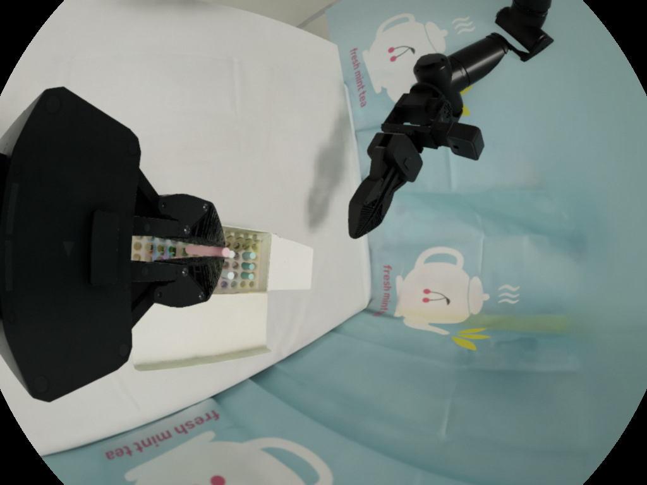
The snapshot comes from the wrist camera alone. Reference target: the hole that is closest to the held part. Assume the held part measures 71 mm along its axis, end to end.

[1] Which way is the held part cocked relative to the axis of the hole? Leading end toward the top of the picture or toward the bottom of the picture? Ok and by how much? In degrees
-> up, 0.3 deg

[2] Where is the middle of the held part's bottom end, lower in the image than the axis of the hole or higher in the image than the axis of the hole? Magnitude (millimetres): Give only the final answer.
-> higher, 2.1 mm

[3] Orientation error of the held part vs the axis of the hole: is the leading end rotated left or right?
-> left

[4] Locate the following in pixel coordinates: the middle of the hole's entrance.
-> [183, 250]

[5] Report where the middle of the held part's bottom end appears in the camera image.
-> [188, 249]

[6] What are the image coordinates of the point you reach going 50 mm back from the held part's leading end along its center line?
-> [213, 251]

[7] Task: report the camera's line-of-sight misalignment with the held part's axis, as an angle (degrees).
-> 25.3 deg

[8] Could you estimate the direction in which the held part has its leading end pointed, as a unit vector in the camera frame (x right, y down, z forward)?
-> [-0.84, -0.01, 0.55]

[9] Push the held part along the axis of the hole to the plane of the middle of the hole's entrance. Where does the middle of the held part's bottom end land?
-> [182, 249]

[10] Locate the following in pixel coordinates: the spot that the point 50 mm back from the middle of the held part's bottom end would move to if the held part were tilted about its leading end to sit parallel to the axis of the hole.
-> [204, 251]
